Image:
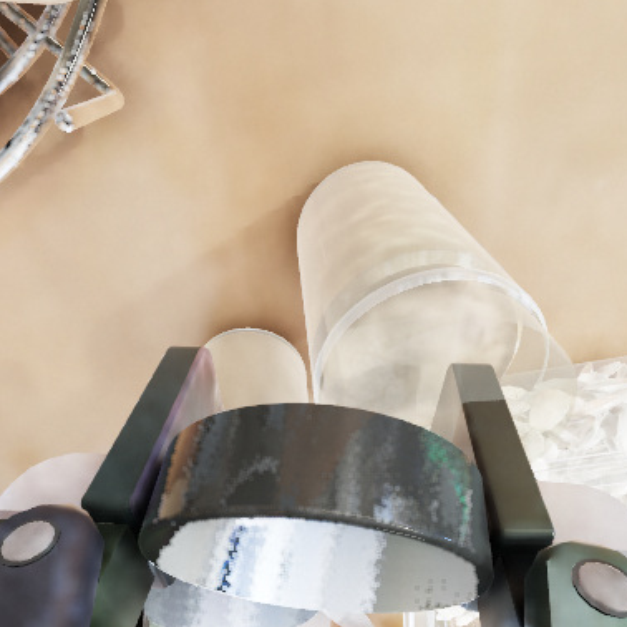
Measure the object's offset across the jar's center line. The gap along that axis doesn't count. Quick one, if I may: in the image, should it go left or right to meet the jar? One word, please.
right
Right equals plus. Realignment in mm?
21.3 mm
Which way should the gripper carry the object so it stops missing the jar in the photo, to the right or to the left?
It should carry it to the right.
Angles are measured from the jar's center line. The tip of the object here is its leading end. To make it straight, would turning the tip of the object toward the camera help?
No
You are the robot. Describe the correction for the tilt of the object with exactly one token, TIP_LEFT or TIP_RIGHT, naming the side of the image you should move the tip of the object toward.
TIP_LEFT
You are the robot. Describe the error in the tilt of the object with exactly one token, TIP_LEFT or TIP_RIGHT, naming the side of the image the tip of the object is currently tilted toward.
TIP_RIGHT
